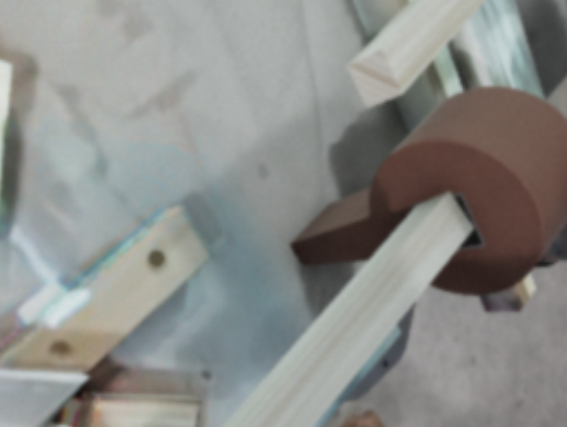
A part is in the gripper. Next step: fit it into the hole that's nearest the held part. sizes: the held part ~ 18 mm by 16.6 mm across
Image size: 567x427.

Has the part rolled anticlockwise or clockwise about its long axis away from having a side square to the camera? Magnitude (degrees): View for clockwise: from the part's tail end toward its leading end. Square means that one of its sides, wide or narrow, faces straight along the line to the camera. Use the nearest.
22.8° clockwise
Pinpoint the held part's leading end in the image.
[444, 216]
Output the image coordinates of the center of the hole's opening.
[447, 225]
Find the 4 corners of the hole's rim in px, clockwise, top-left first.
[414, 206], [460, 195], [482, 244], [436, 251]
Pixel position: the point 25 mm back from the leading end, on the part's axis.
[411, 256]
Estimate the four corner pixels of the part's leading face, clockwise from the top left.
[416, 205], [449, 190], [474, 228], [440, 241]
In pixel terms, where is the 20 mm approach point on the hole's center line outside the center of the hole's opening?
[421, 256]
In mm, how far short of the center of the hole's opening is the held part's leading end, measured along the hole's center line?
0.2 mm
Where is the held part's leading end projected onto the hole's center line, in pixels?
[447, 225]
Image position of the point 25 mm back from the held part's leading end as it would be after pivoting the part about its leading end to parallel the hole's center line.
[411, 256]
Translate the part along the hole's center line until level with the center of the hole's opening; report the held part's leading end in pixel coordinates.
[445, 216]
